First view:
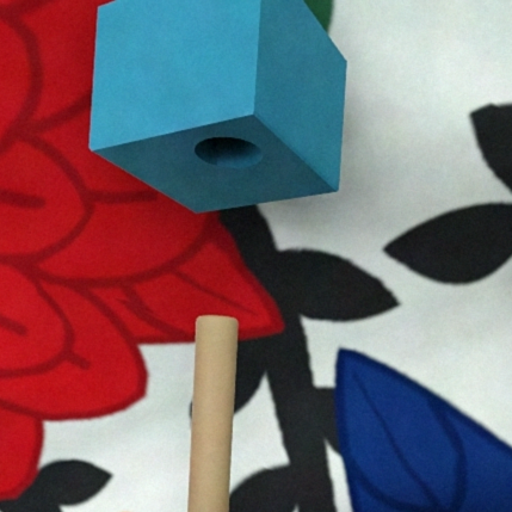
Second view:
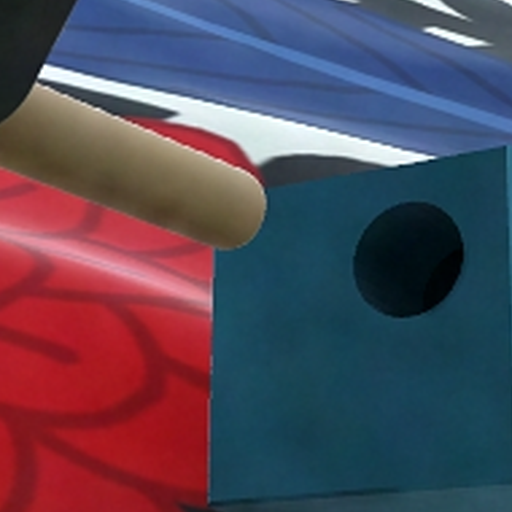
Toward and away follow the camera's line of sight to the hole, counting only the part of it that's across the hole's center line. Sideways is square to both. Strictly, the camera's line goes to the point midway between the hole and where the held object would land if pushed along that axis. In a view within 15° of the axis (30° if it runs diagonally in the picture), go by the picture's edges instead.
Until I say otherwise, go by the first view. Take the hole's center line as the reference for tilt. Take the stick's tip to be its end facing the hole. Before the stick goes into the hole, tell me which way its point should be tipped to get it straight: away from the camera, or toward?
Away
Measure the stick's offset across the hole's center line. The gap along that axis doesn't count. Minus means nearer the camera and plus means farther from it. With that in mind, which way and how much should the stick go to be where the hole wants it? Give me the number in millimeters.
-4 mm
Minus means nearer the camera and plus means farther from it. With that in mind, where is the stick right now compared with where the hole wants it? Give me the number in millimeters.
+4 mm
